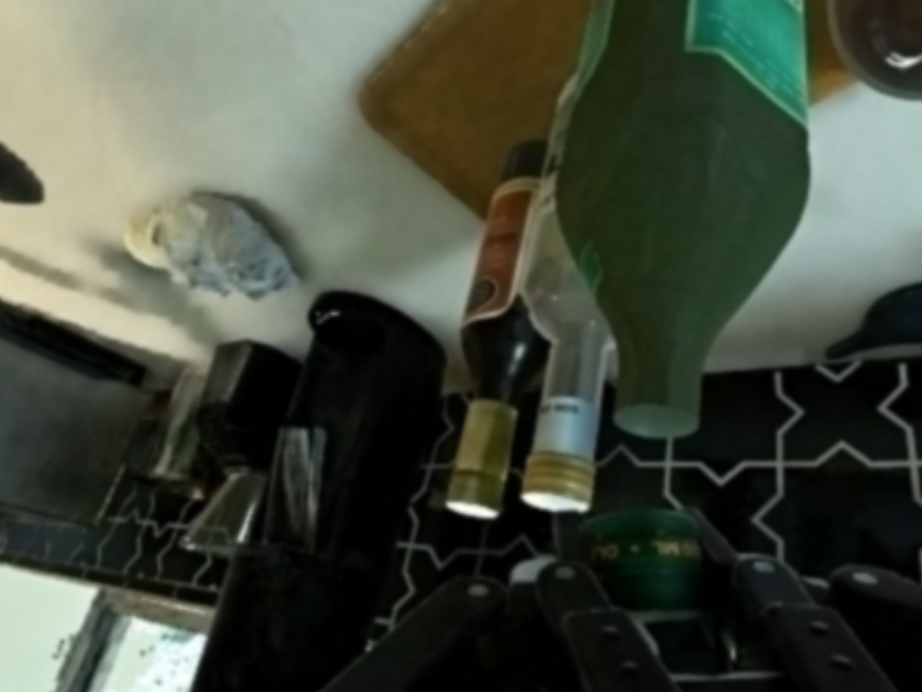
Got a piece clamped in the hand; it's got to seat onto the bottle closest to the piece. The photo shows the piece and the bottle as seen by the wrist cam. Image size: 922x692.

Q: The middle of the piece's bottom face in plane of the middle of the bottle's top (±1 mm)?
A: No
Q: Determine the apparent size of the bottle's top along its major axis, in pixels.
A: 86
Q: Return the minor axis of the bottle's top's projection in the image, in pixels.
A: 33
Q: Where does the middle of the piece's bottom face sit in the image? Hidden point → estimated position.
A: (635, 524)
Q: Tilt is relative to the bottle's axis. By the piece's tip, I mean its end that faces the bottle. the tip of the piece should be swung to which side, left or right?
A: right
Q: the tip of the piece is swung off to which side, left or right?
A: left
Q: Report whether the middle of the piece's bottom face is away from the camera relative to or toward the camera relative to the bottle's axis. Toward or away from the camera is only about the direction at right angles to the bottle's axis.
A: Toward
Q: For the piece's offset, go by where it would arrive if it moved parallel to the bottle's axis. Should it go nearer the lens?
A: No
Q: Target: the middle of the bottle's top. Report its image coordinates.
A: (655, 422)
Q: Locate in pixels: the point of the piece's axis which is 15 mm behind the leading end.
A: (641, 583)
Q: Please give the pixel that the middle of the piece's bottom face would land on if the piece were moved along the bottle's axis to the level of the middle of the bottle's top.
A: (646, 408)
